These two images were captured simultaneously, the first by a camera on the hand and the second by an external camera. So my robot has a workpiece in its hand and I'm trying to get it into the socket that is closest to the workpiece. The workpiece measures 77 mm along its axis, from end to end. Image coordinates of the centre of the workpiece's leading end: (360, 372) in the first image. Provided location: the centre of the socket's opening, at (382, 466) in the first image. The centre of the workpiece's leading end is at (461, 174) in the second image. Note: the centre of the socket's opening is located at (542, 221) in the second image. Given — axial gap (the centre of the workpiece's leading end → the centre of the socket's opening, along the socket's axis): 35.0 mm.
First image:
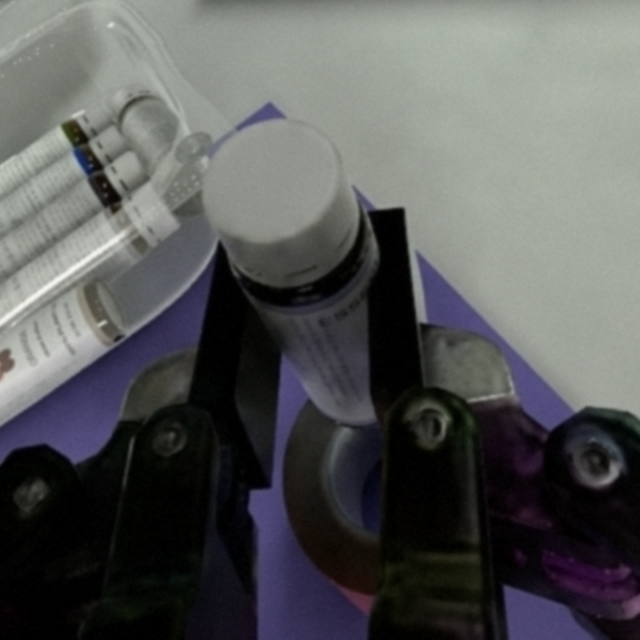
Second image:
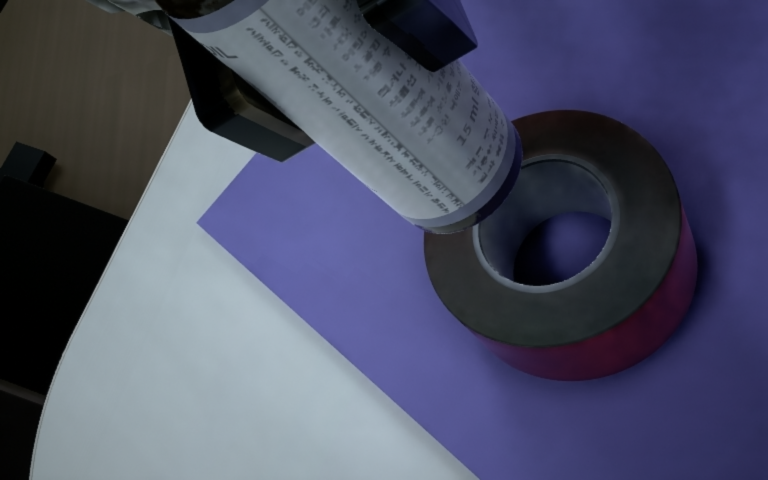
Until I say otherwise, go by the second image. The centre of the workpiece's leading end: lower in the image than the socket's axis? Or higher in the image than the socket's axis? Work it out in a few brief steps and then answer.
Leading end at (461, 174), socket at (542, 221)
Gap along the axis ≈ 35.0 mm
Pushed straight in, it lands at (519, 254)
Its miss has a component of 28.9 px down in the image
Scale that way ≈ 4.61 px/mm
Offset = 28.9 / 4.61 = 6.3 mm
So: Lower
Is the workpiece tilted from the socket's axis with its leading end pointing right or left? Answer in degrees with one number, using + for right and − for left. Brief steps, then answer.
Leading end at (461, 174)
30 mm back along its center line: (361, 72)
If it were straight, that would be at (391, 77)
The difference has a component of 33.2 px left
At about 6.69 px/mm, that's 33.2 / 6.69 = 5.0 mm
Its rear end leans asin(5.0 / 30) = 10° that way, so its leading end points right
So: +10
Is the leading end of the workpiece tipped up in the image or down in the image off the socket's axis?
Down
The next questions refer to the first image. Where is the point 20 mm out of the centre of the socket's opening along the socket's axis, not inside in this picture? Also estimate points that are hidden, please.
(355, 430)
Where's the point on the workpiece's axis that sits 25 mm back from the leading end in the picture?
(337, 323)
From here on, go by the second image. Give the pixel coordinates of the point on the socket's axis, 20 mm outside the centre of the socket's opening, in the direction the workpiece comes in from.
(514, 175)
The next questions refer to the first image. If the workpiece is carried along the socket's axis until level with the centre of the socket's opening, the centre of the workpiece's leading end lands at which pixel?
(406, 441)
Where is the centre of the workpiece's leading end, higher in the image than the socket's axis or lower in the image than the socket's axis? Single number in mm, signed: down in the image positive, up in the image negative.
-4.6
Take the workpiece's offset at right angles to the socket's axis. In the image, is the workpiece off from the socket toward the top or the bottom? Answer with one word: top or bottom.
top
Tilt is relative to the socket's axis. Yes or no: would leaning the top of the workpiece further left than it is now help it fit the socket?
yes
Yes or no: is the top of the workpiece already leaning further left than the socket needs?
no
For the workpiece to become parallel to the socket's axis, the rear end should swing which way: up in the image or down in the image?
Up
